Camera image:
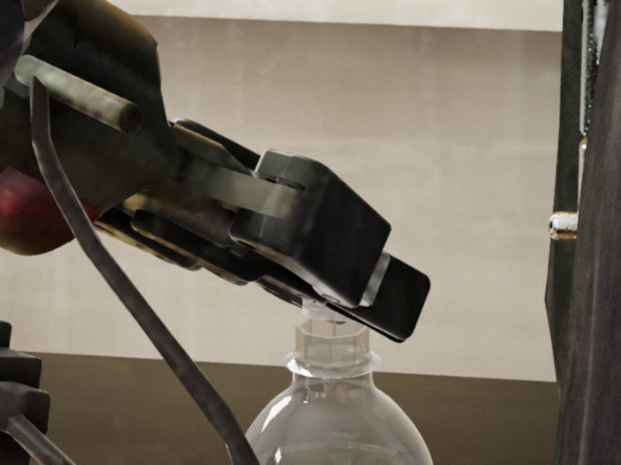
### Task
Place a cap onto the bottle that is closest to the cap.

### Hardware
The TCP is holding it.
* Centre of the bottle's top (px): [332, 326]
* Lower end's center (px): [347, 311]
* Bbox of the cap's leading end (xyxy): [302, 302, 393, 321]
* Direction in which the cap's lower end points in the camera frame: [0.02, 0.98, 0.17]
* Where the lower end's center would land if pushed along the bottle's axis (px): [347, 326]

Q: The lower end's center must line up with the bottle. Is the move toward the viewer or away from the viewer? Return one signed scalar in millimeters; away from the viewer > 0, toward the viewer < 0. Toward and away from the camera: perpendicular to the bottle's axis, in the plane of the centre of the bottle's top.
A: 0

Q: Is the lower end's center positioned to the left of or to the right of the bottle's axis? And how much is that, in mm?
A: Right, 5 mm

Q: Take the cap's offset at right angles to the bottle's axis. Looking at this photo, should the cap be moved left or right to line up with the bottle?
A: It should be moved left.

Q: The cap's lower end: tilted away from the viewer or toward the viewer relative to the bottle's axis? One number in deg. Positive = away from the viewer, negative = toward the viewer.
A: -7

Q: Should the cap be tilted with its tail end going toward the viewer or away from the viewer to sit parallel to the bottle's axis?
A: Toward
